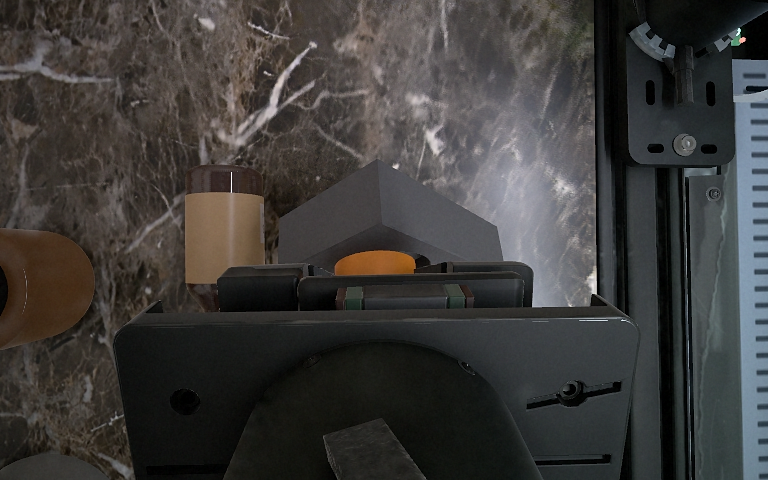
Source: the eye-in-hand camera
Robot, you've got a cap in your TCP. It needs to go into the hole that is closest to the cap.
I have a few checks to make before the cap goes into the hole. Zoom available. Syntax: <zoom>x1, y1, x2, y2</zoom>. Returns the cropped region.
<zoom>290, 160, 490, 360</zoom>
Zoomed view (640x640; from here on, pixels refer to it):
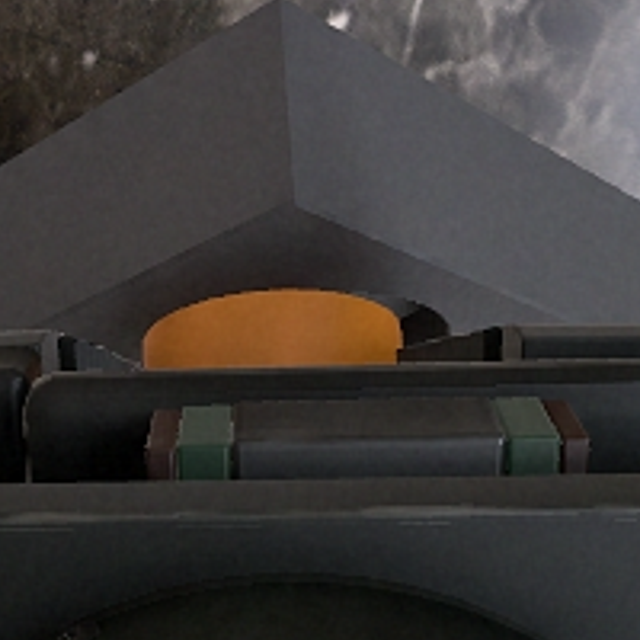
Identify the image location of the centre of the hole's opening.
(318, 344)
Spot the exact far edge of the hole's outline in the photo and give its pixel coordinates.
(319, 388)
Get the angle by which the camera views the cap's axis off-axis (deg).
69.5°
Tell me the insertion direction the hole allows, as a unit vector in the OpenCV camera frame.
[-0.07, -0.91, 0.42]
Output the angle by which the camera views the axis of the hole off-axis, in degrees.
68.9°
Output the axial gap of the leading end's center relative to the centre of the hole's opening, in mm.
5 mm
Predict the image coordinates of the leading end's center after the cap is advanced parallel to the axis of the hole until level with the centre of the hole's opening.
(269, 303)
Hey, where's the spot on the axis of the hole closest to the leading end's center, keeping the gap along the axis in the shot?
(321, 378)
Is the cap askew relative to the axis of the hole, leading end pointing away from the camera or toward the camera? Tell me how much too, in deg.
Toward, 0.9°
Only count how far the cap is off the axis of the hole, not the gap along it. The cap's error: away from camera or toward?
Toward the camera.
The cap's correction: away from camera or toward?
Away from the camera.
